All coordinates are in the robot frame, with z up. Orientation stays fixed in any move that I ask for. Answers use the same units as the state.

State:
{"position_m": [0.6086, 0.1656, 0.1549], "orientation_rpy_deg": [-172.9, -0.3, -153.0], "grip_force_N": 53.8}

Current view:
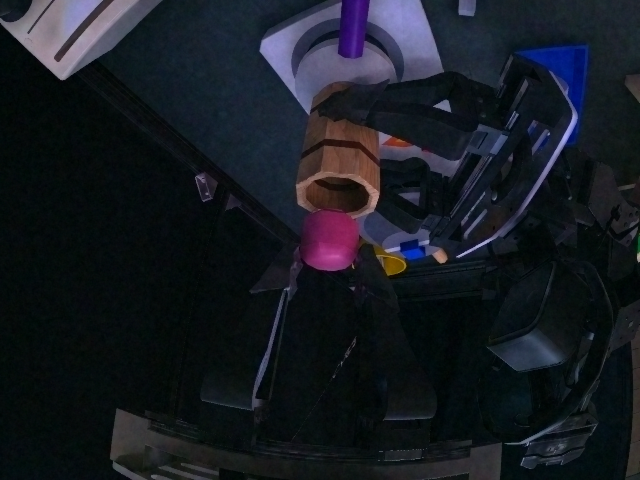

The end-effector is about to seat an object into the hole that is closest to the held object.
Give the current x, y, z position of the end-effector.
[0.6086, 0.1656, 0.1549]
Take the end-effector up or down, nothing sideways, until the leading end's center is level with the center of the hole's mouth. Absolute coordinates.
[0.6086, 0.1656, 0.1446]
